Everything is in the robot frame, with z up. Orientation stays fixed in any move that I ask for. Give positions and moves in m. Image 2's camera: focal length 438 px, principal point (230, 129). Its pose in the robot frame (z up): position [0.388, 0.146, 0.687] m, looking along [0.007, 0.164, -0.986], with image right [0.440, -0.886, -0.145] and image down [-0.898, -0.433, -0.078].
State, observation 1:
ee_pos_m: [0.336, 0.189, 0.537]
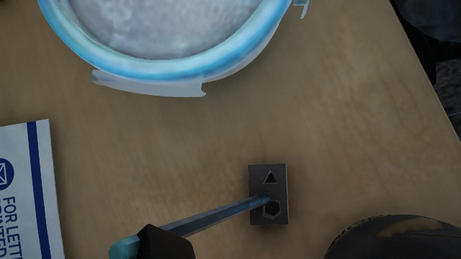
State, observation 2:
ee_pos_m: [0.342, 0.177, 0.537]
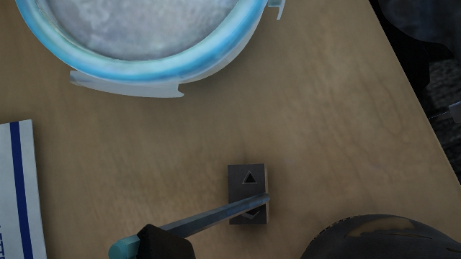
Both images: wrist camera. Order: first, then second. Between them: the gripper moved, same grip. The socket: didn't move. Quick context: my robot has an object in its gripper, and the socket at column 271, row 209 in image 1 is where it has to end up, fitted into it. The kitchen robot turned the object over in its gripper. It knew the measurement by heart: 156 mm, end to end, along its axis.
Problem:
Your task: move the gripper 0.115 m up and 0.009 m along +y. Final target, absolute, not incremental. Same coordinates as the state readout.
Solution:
[0.342, 0.186, 0.652]
